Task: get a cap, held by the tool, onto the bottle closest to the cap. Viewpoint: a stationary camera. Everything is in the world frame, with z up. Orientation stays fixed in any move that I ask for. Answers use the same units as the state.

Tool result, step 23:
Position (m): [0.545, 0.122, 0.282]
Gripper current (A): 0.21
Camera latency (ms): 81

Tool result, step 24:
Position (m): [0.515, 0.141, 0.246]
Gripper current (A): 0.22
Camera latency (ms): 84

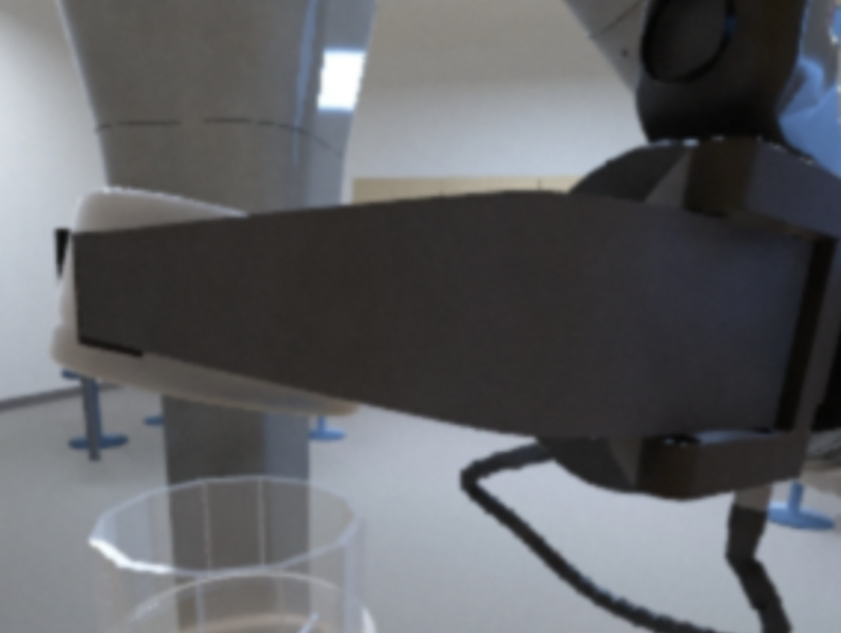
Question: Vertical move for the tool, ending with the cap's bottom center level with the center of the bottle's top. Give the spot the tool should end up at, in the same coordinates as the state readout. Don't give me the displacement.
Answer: [0.515, 0.141, 0.229]
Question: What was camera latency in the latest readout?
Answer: 84 ms
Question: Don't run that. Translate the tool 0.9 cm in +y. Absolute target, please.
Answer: [0.515, 0.150, 0.246]
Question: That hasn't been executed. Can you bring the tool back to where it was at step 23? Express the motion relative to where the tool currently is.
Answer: [0.030, -0.019, 0.036]
